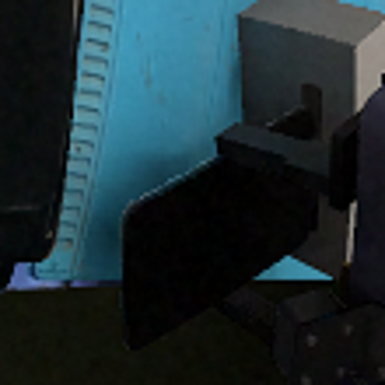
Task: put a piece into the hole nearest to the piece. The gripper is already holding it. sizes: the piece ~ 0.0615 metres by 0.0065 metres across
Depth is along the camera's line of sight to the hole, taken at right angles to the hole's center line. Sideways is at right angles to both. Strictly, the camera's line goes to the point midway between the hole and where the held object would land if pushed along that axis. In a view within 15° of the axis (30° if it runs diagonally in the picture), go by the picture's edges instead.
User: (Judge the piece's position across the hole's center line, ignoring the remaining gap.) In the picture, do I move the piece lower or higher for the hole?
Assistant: Move it higher in the picture.
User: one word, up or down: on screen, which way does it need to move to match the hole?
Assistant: up
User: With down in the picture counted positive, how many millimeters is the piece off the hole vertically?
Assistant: 3.8 mm
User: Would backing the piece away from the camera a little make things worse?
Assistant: Yes
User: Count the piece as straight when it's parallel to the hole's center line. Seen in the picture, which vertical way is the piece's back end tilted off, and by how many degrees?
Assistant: Up, 5°
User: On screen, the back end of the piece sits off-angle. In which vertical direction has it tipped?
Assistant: Up
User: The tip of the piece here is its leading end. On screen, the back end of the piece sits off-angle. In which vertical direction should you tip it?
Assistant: Down
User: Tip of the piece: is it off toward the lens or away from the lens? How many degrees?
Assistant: Toward the lens, 4°
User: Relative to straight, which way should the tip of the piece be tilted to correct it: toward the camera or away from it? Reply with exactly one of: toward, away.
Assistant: away
